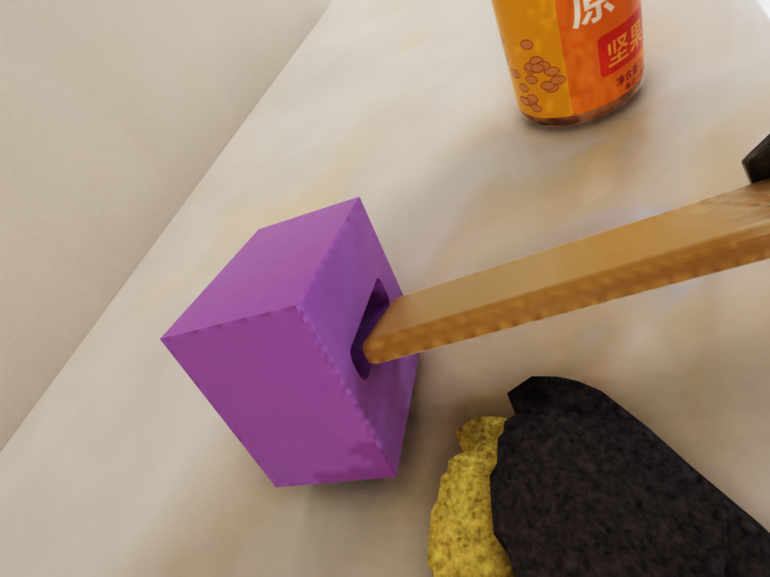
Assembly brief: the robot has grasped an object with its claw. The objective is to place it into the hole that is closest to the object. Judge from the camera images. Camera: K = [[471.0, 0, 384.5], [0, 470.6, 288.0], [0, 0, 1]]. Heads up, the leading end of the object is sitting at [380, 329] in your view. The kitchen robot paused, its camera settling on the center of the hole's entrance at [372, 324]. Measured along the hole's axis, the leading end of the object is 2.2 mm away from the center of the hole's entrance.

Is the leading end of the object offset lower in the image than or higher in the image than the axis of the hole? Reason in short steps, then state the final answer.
Leading end at [380, 329], hole at [372, 324]
Gap along the axis ≈ 2.2 mm
Pushed straight in, it lands at [375, 330]
Its miss has a component of 6.3 px toward the bottom of the picture
Scale that way ≈ 2.68 px/mm
Offset = 6.3 / 2.68 = 2.4 mm
=> lower
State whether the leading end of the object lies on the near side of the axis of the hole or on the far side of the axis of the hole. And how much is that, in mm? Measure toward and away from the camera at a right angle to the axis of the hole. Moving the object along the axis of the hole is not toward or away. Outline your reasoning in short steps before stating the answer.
Leading end at [380, 329], hole at [372, 324]
Gap along the axis ≈ 2.2 mm
Pushed straight in, it lands at [375, 330]
Its miss has a component of 1.8 px to the far side
Scale that way ≈ 1.04 px/mm
Offset = 1.8 / 1.04 = 1.7 mm
=> far side, 1.7 mm
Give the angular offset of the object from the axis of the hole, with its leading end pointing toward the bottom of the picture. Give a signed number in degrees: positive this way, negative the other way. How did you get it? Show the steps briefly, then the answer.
Leading end at [380, 329]
50 mm back along its center line: [511, 290]
If it were straight, that would be at [515, 301]
The difference has a component of 11.2 px toward the top of the picture
At about 2.98 px/mm, that's 11.2 / 2.98 = 3.8 mm
Its tail end leans asin(3.8 / 50) = 4° that way, so its leading end points toward the bottom of the picture
=> 4
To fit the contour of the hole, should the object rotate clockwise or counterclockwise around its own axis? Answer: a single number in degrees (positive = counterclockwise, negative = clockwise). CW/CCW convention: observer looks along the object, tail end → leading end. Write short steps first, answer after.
Across its leading end, its midline runs from [376, 319] to [384, 338]
Matched to the hole, that would run from [375, 321] to [385, 337]
So it's rolled about 14° clockwise
=> 14
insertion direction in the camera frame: [-0.91, 0.22, 0.35]
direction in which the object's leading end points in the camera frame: [-0.88, 0.29, 0.37]
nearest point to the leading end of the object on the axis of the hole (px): [377, 323]
